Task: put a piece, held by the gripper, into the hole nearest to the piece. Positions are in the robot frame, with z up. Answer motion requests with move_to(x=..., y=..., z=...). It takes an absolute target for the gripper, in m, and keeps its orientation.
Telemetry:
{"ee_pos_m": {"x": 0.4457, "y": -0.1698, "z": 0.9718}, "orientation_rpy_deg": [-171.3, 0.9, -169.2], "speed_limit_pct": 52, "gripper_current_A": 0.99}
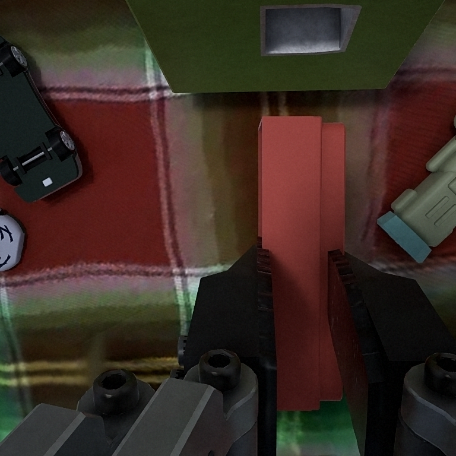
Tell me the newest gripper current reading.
0.99 A
